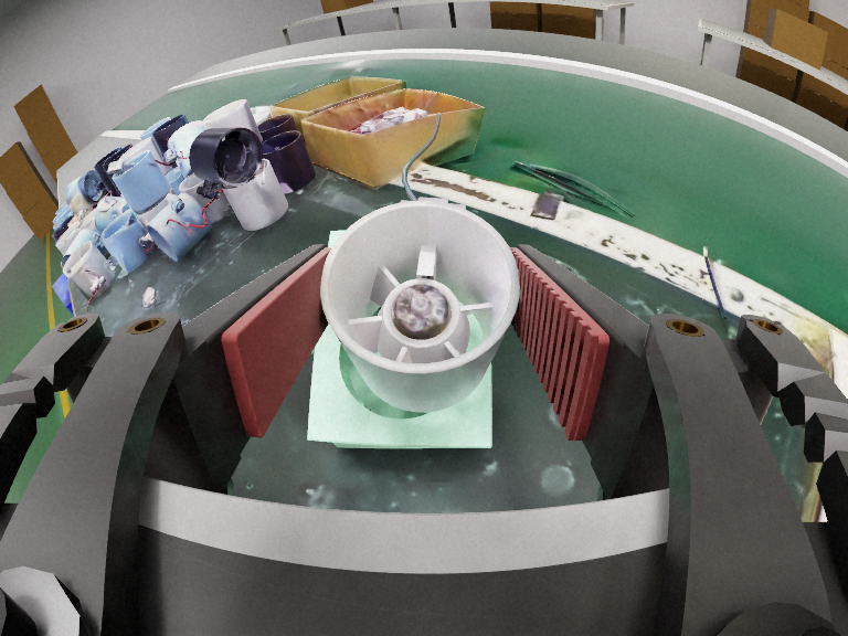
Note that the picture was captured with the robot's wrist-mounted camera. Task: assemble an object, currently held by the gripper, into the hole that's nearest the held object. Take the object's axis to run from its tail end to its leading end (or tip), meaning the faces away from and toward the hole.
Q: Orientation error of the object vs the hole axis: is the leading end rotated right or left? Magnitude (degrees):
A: 0 degrees
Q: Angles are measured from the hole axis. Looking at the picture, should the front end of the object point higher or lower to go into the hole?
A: higher
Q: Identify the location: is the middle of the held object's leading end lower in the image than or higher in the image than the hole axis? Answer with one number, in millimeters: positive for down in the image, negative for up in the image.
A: -1
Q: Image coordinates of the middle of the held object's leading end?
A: (422, 345)
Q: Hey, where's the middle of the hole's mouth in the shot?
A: (401, 355)
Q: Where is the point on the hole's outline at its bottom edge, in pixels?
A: (400, 419)
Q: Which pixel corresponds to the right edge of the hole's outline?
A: (465, 354)
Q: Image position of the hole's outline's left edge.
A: (339, 354)
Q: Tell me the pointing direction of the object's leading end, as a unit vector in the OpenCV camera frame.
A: [0.01, 0.42, 0.91]
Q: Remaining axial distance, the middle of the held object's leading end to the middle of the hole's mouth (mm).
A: Can't tell exactly when looking along the axis: probably 0 to 18 mm. A look from the side would settle it.
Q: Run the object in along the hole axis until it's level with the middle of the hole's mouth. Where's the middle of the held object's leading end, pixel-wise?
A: (423, 353)
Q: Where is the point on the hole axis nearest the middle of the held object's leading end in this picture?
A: (398, 346)
